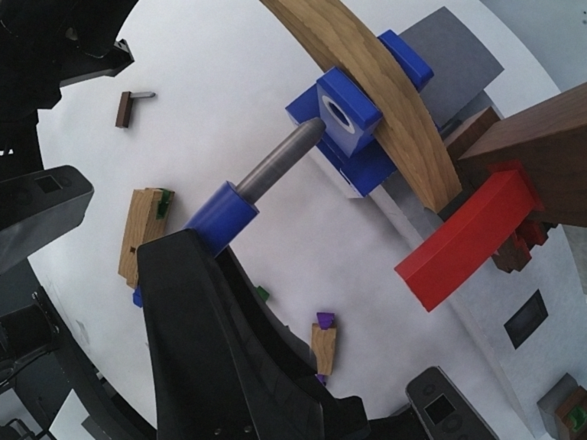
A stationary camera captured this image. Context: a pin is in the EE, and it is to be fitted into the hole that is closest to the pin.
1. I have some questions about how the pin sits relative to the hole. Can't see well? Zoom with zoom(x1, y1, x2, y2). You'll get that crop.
zoom(260, 60, 390, 190)
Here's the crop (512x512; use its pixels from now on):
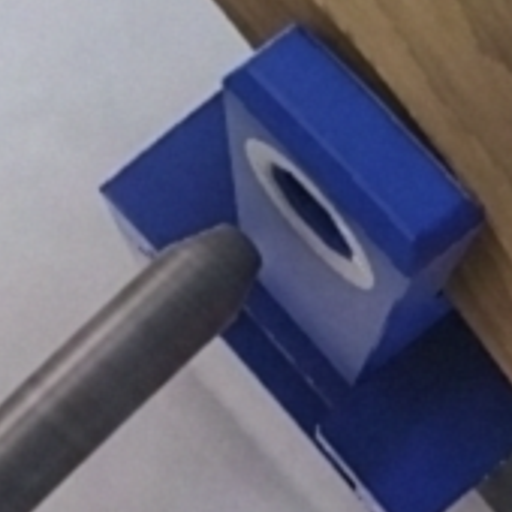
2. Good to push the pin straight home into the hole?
Not yet. Tilt the pin's back end 3° up in the image and 7° farther from the camera, pivoting on its leading end. Shift the pin 1.4 mm down in the image and 3.5 mm closer to the camera. Then guide it straight in.
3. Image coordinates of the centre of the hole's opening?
(309, 213)
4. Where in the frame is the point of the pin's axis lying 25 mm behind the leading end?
(19, 455)
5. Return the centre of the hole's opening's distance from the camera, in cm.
8.5 cm
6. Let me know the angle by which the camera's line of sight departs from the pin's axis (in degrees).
74°
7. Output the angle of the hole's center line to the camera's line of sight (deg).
78°
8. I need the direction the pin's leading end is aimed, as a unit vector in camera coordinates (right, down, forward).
[0.72, -0.69, -0.05]
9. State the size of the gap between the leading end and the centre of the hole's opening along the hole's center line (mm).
5.0 mm
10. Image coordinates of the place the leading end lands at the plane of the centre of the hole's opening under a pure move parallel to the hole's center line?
(291, 205)
